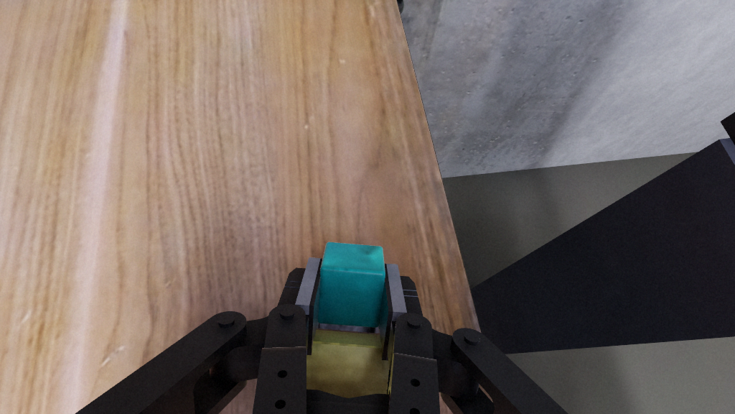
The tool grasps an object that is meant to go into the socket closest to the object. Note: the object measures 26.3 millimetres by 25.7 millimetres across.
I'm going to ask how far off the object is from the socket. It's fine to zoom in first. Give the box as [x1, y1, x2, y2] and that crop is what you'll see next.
[290, 220, 420, 350]
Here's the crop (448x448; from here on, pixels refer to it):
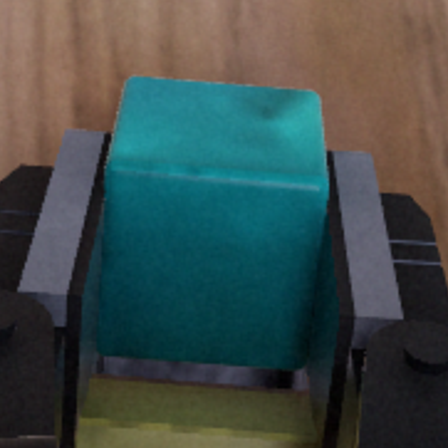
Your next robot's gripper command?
Tilt the object's rear end 21.3 deg further from the camera, pivoting on its leading end. Move the object 2.8 mm further from the camera. Then guide it straight in.
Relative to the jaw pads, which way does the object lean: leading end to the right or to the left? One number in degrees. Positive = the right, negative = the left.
0.1
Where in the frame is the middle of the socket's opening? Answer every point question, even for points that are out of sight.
[198, 351]
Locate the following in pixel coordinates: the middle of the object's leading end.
[204, 306]
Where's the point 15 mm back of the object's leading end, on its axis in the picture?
[213, 206]
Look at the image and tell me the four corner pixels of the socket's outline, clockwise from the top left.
[102, 317], [296, 333], [309, 391], [82, 372]
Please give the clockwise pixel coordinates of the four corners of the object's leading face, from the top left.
[114, 245], [300, 260], [307, 376], [92, 360]
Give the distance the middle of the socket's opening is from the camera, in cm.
18.2 cm
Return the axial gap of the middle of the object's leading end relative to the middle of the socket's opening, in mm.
6.6
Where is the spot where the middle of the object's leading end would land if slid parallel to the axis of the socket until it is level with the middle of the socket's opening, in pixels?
[199, 357]
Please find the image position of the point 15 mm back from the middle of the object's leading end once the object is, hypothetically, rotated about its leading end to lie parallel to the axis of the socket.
[214, 192]
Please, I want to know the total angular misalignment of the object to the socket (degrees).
21.3
